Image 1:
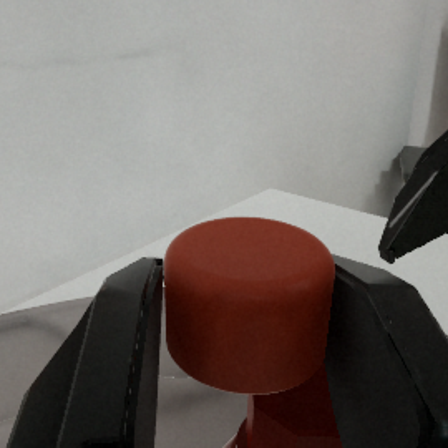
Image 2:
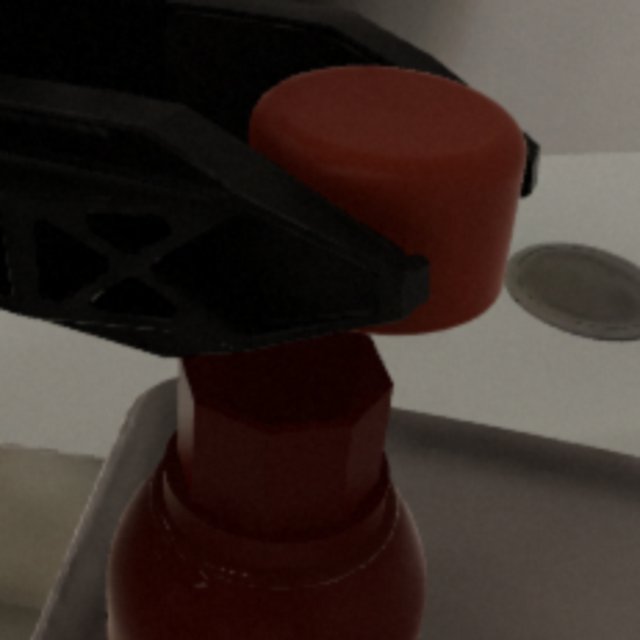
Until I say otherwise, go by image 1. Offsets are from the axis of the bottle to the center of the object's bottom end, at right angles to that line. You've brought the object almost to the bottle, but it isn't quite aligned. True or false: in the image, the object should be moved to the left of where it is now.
False
